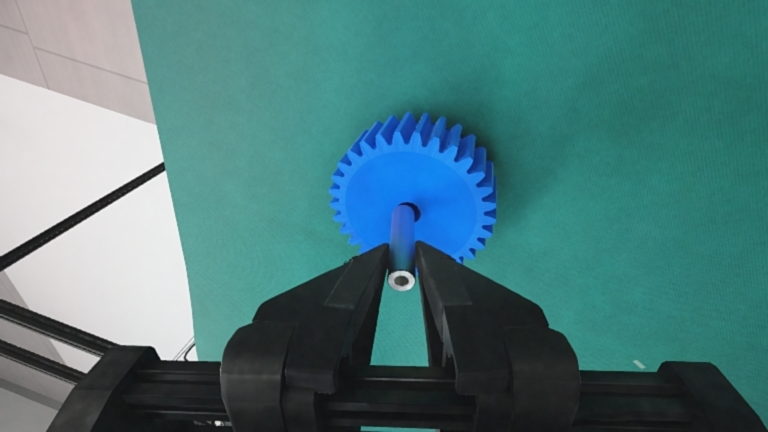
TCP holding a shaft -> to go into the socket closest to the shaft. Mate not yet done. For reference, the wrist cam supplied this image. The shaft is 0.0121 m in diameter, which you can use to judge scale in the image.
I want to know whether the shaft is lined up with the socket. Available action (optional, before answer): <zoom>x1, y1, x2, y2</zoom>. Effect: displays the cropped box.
<zoom>340, 150, 450, 260</zoom>
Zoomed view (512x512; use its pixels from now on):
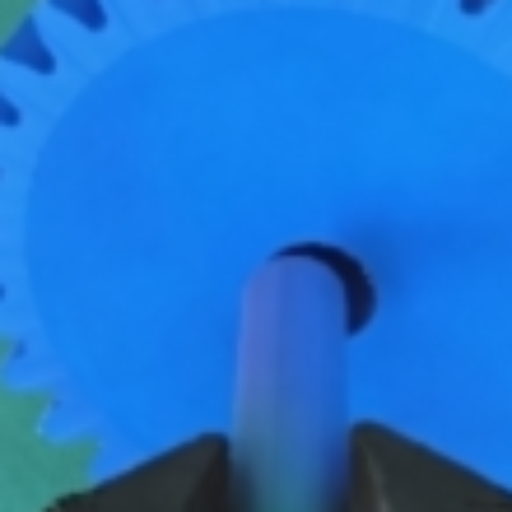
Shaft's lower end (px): (294, 298)
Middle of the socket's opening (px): (317, 293)
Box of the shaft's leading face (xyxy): [243, 254, 345, 340]
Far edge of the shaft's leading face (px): (280, 339)
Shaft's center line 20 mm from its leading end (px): (291, 396)
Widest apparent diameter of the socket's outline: 112 px
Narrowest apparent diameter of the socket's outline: 91 px
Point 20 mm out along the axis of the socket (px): (283, 390)
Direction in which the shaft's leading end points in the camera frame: [0.06, -0.53, 0.84]
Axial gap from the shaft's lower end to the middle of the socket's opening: 9.3 mm
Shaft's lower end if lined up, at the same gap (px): (302, 336)
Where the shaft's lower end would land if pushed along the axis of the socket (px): (309, 256)
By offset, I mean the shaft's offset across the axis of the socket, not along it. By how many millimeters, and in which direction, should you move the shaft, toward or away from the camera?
5.0 mm away from the camera
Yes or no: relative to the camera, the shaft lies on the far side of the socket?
No
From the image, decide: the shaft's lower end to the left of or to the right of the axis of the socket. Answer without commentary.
Left
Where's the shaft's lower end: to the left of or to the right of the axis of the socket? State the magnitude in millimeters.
2.4 mm left
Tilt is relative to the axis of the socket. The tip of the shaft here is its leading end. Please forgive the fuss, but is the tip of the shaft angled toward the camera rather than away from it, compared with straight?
No
